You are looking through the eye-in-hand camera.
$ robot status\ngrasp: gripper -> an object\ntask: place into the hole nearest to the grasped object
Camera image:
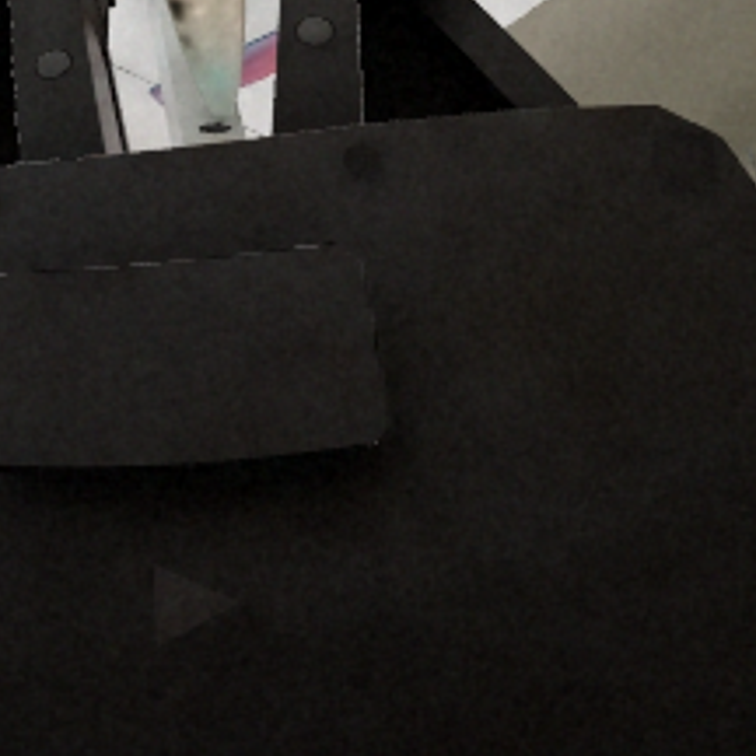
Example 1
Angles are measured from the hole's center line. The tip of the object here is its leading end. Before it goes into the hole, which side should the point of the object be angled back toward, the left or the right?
It should be angled back toward the left.
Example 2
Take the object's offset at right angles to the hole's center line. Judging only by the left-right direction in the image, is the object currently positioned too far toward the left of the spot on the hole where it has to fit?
No
